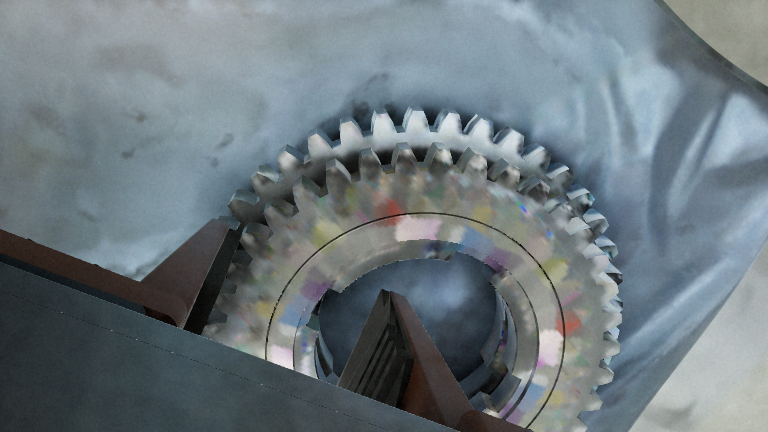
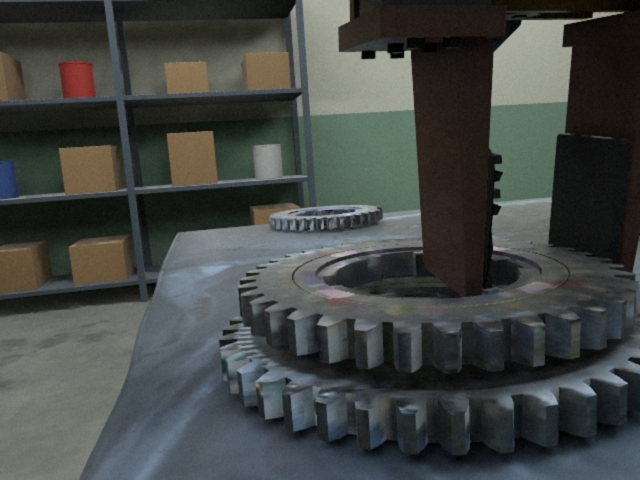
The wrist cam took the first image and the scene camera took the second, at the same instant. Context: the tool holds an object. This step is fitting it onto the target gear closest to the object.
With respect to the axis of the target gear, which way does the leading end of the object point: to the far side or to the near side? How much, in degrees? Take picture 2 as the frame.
1 deg to the far side
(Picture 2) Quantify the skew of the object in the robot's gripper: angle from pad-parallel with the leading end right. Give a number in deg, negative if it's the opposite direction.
0
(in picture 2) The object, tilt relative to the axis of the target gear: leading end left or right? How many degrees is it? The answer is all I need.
1 deg left
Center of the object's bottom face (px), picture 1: (412, 335)
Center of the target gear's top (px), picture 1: (412, 328)
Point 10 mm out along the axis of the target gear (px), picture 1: (418, 350)
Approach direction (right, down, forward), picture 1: [-0.08, -0.33, 0.94]
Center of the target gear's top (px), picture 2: (425, 313)
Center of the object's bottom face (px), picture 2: (425, 302)
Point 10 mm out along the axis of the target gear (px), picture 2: (423, 276)
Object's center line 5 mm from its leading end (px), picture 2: (424, 284)
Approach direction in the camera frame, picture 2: [0.07, 0.99, 0.16]
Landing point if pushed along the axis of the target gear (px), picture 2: (425, 313)
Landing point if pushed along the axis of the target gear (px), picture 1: (411, 329)
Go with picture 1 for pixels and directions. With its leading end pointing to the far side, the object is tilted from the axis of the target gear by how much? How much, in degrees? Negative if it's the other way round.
1
